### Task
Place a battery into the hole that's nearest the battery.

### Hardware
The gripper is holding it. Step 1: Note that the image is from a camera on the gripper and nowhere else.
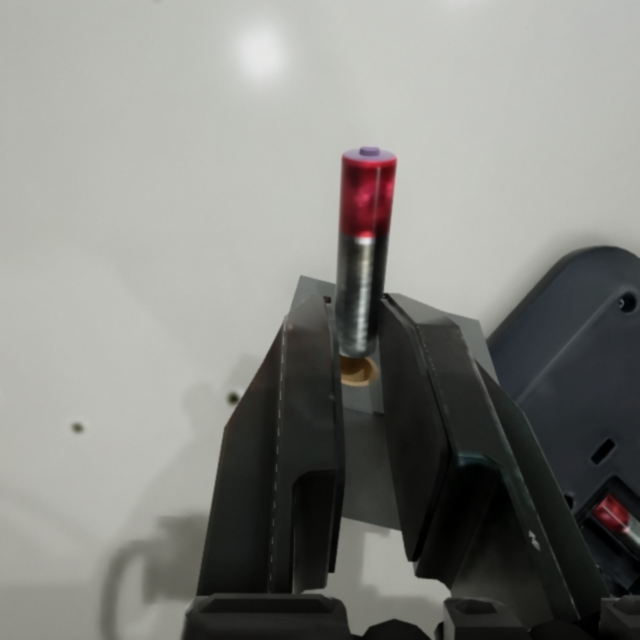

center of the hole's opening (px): (349, 365)
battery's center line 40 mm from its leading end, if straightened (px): (411, 178)
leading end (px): (355, 347)
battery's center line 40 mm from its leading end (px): (368, 172)
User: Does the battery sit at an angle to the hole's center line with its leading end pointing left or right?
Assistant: right
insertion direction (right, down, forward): [-0.22, 0.81, 0.54]
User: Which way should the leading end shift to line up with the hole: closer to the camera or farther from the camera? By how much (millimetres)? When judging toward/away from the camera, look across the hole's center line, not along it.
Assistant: closer, 2 mm
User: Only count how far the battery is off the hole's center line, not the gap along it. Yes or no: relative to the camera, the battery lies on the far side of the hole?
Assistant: Yes
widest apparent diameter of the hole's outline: 49 px
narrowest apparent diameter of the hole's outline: 29 px
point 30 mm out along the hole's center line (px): (388, 250)
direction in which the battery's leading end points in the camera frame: [-0.02, 0.85, 0.53]
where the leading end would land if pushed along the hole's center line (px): (350, 361)
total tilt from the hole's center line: 12°
